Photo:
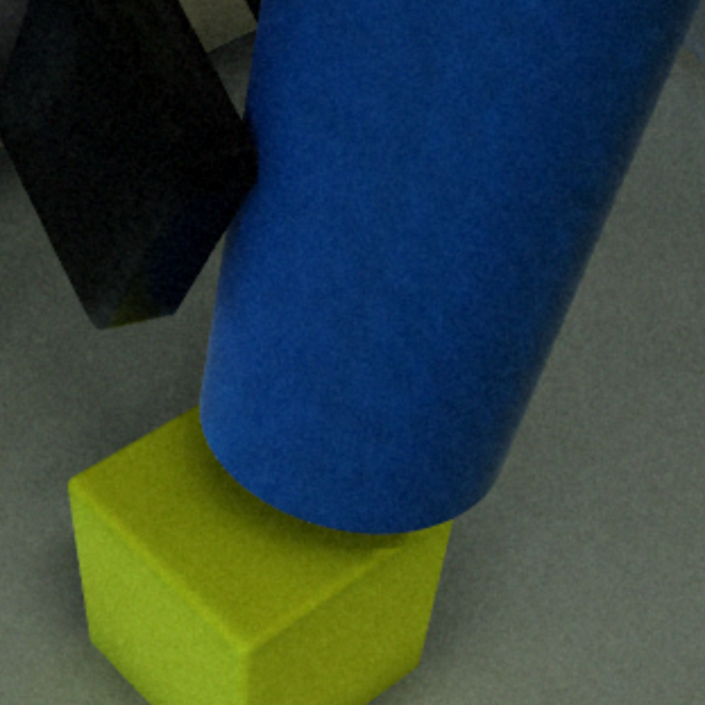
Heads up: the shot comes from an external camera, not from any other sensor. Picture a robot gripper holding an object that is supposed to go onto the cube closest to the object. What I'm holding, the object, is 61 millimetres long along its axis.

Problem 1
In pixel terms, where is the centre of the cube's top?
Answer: (259, 489)
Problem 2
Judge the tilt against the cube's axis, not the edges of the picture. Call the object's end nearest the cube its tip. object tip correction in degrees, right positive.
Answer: 6
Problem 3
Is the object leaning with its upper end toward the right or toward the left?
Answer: Its upper end is leaning toward the right.
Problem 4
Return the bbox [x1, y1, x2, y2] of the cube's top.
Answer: [60, 354, 463, 654]
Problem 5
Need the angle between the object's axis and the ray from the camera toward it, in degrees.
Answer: 51°
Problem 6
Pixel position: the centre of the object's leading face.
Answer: (351, 425)
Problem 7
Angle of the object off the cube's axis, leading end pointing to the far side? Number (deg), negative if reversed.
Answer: -4
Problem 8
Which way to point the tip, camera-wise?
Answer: Away from the camera.
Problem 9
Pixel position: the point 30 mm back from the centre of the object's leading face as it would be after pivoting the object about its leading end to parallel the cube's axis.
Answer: (388, 142)
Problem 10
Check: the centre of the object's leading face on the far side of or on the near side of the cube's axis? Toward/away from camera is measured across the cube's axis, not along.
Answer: Far side
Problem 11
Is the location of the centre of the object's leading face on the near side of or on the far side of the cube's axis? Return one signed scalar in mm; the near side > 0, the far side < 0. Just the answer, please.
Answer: -5
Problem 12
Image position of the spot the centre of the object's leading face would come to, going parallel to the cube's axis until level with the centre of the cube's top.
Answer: (346, 461)
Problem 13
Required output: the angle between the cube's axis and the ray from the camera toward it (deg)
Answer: 43°
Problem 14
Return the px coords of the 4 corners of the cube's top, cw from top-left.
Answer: (60, 476), (272, 354), (463, 503), (242, 654)
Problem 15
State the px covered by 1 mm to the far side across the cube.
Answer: 7.5
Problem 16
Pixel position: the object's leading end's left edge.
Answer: (198, 401)
